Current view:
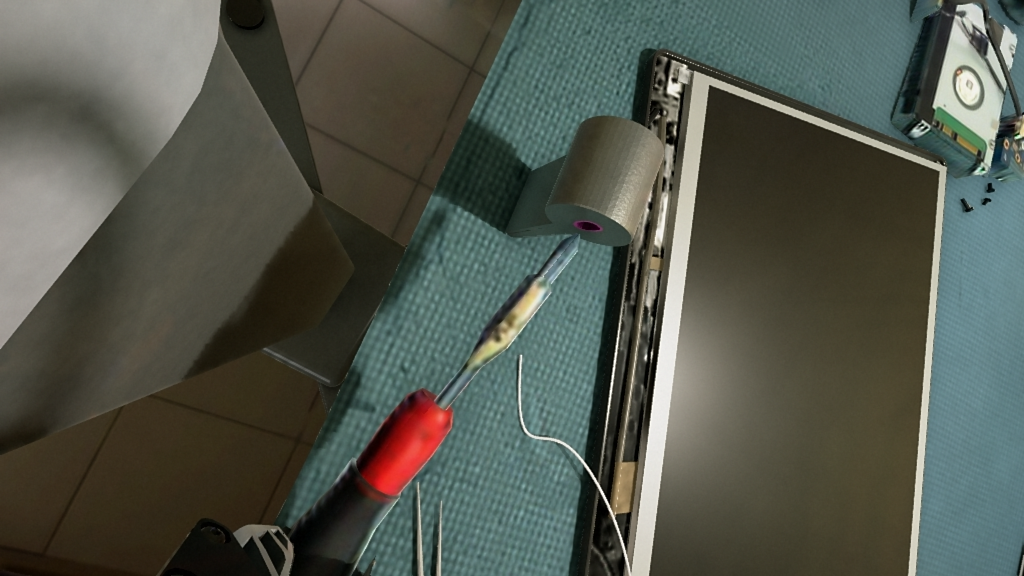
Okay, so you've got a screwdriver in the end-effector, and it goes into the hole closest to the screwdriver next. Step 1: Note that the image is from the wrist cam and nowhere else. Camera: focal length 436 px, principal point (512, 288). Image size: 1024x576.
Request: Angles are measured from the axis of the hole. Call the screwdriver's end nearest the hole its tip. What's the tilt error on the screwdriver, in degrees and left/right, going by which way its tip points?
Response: 15° right
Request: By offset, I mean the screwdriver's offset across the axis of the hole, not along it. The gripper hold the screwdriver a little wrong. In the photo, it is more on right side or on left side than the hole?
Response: Left side
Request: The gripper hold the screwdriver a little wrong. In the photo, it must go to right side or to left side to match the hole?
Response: Right side
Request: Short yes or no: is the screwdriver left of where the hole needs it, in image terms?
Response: Yes
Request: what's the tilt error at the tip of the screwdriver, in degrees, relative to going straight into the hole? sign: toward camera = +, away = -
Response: +3°
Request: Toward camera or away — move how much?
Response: 3.4 mm toward the camera.
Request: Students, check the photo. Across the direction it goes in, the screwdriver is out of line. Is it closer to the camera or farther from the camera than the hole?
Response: Farther
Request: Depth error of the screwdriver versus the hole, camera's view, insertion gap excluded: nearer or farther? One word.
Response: farther
